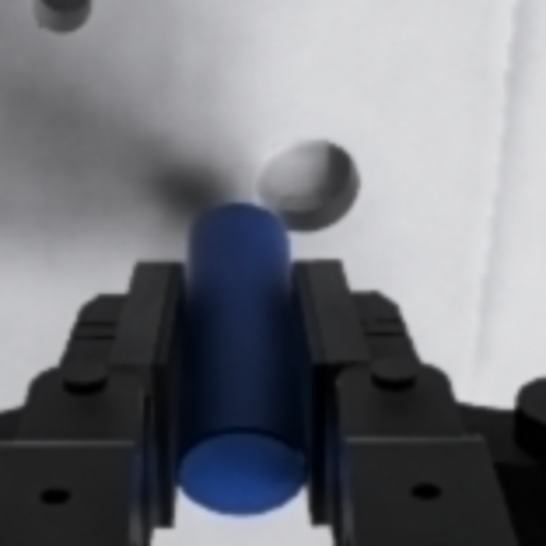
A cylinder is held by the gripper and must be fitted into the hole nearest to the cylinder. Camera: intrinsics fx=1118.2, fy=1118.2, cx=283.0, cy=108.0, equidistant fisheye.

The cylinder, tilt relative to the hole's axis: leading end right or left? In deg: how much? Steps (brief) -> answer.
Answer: Leading end at (238, 244)
30 mm back along its center line: (240, 372)
If it were straight, that would be at (257, 362)
The difference has a component of 19.2 px left
At about 7.46 px/mm, that's 19.2 / 7.46 = 2.6 mm
Its tail end leans asin(2.6 / 30) = 5° that way, so its leading end points right
Answer: right, 5°

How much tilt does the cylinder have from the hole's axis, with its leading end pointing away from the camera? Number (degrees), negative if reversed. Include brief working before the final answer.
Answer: Leading end at (238, 244)
30 mm back along its center line: (240, 372)
If it were straight, that would be at (257, 362)
The difference has a component of 7.8 px farther from the camera
At about 5.81 px/mm, that's 7.8 / 5.81 = 1.3 mm
Its tail end leans asin(1.3 / 30) = 2° that way, so its leading end points closer to the camera
Answer: -2

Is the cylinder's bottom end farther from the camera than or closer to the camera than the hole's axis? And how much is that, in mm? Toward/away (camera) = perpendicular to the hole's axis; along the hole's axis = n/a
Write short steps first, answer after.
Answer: Leading end at (238, 244), hole at (306, 187)
Gap along the axis ≈ 8.9 mm
Pushed straight in, it lands at (234, 215)
Its miss has a component of 12.4 px farther from the camera
Scale that way ≈ 5.31 px/mm
Offset = 12.4 / 5.31 = 2.3 mm
Answer: farther, 2.3 mm
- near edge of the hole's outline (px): (297, 140)
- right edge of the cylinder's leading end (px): (289, 235)
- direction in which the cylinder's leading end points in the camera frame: [-0.04, -0.48, 0.88]
